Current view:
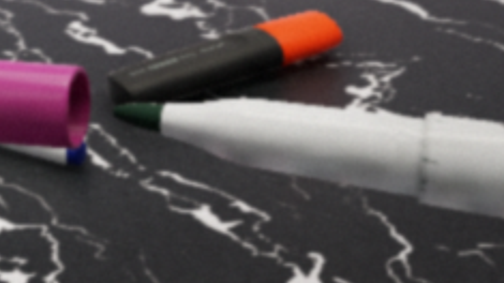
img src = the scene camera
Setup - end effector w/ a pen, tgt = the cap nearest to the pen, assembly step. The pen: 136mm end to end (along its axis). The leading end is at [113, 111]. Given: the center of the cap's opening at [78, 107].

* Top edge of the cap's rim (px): [81, 72]
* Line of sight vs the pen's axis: 72 degrees
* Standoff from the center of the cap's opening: 5 mm
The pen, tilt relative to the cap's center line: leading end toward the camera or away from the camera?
Away
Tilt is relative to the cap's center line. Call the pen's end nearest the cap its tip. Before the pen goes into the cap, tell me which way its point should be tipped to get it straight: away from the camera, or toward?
Toward
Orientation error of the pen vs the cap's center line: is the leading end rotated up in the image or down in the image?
Up
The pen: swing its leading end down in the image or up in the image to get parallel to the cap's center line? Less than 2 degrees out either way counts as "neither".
Down
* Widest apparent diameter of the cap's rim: 72 px
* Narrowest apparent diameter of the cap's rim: 21 px
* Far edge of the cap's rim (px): [88, 108]
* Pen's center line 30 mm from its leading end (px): [363, 149]
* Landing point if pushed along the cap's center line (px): [79, 108]
